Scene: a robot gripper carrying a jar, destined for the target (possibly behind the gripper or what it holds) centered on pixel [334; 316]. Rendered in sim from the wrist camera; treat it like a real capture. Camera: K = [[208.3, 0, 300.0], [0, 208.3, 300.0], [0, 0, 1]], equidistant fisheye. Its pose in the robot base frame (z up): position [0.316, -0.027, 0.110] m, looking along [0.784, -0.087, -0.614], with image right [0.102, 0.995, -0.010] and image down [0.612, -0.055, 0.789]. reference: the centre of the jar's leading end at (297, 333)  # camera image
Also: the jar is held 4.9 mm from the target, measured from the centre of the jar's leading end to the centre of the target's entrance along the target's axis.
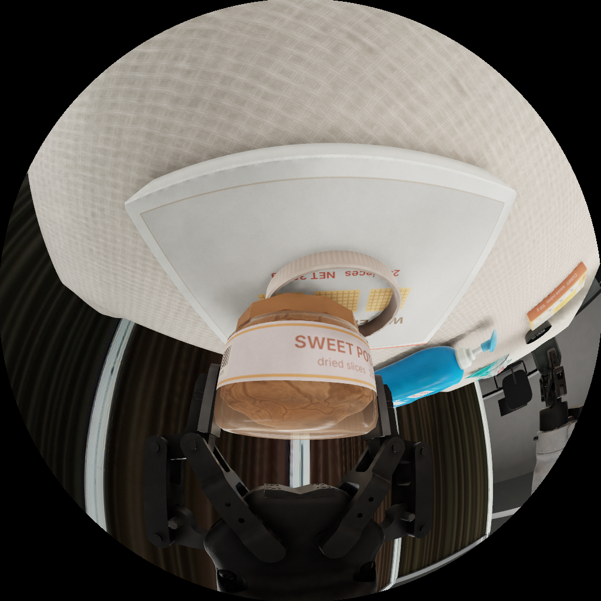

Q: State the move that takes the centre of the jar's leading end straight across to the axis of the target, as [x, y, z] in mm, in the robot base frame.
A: [-10.4, 22.8, 0.0]
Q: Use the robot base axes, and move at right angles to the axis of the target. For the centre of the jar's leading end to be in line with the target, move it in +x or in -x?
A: -x
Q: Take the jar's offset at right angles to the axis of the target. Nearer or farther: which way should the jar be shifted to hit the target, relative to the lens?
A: Nearer
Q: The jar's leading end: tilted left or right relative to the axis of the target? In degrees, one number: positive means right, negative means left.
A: 0
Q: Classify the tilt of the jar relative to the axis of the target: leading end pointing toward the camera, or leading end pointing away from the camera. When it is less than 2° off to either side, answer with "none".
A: away
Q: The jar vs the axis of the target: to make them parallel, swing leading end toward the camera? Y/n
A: yes
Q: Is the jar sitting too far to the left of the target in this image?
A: Yes
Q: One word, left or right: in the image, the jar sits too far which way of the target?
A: left
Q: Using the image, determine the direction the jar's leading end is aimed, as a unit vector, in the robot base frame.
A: [0.04, 0.00, -1.00]
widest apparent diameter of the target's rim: 129 px
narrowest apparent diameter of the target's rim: 74 px
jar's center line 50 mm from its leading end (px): (296, 413)
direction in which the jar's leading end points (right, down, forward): [0.01, -0.76, 0.65]
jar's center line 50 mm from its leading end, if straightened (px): (296, 413)
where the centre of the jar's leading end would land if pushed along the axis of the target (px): (298, 326)
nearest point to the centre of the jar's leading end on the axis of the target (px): (334, 323)
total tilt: 2°
